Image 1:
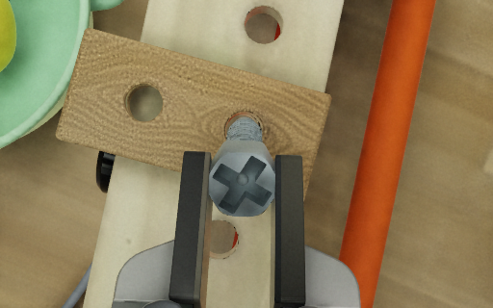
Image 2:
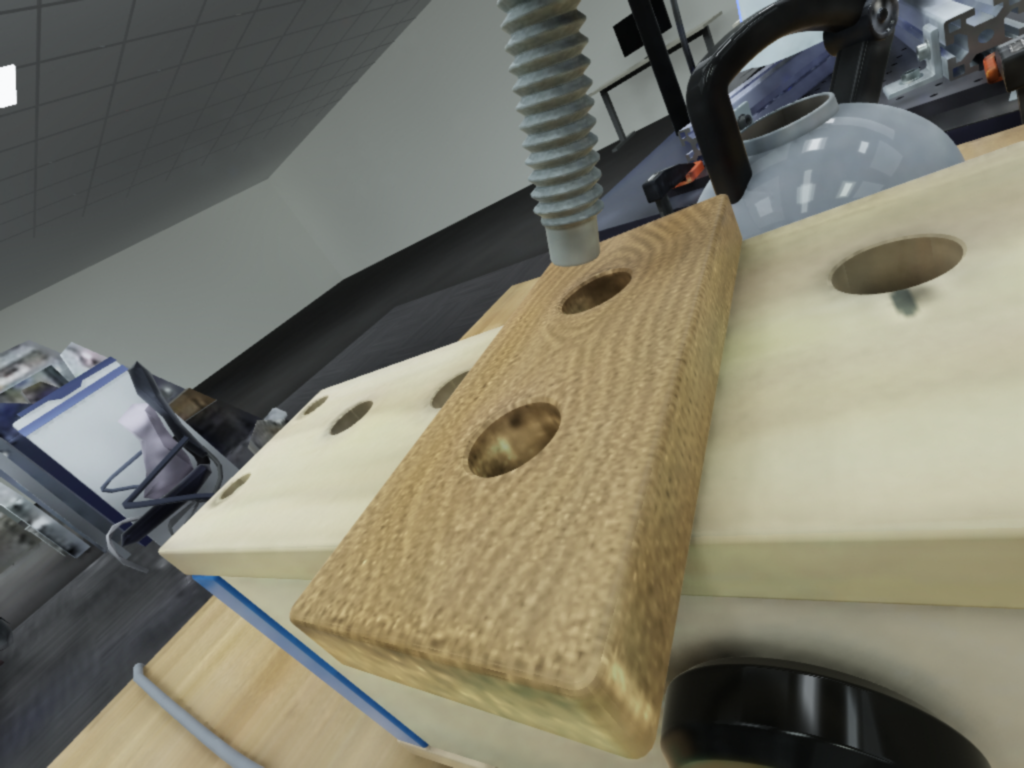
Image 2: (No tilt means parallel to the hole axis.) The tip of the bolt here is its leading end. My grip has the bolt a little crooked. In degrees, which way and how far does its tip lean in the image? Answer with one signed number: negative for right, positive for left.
18°

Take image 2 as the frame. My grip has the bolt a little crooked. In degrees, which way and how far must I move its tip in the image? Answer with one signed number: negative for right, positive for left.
-18°

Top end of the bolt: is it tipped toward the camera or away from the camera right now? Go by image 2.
toward
